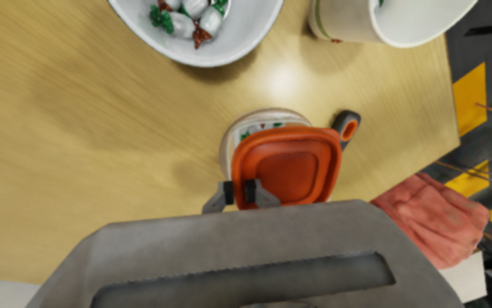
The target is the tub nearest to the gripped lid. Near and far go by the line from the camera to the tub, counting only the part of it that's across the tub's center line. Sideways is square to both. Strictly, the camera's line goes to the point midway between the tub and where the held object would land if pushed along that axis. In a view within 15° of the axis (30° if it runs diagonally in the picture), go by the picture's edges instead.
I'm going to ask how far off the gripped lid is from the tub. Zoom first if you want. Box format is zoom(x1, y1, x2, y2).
zoom(200, 90, 400, 290)
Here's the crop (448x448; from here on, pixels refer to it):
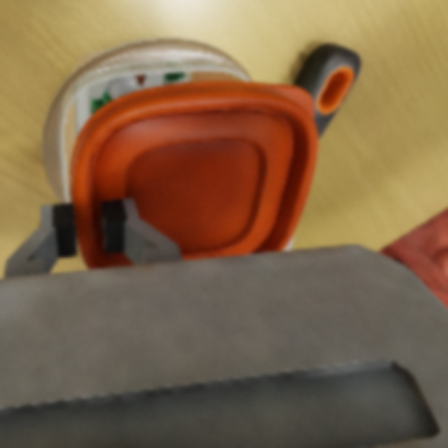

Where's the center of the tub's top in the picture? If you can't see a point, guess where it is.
(159, 161)

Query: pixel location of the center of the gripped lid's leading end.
(191, 189)

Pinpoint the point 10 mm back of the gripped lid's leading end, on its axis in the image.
(198, 202)

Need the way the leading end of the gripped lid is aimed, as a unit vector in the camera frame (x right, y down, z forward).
[-0.11, -0.48, 0.87]

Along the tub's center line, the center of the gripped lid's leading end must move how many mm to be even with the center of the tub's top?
25.6 mm

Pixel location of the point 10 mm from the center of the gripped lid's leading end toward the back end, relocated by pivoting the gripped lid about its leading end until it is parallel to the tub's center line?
(199, 203)

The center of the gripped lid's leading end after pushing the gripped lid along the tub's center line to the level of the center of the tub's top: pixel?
(175, 160)

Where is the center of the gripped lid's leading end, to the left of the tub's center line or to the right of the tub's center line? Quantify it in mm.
8.0 mm right

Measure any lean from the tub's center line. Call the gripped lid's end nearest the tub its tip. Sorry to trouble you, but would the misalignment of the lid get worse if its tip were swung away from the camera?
Yes

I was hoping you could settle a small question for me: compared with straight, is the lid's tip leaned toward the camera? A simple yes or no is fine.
No
